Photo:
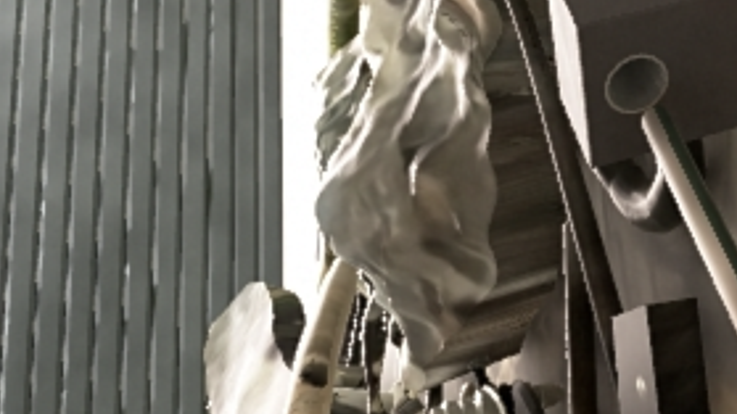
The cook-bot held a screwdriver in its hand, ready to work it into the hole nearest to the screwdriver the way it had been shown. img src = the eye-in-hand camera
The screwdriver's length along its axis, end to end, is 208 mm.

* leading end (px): (654, 116)
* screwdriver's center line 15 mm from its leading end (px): (695, 194)
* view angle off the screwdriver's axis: 45.0 deg
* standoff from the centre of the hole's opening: 2 mm
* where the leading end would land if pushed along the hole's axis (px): (648, 105)
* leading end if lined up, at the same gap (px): (642, 96)
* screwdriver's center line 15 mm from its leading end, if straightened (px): (694, 194)
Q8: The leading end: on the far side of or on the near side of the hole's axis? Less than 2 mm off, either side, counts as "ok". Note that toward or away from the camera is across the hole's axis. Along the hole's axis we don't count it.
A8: far side
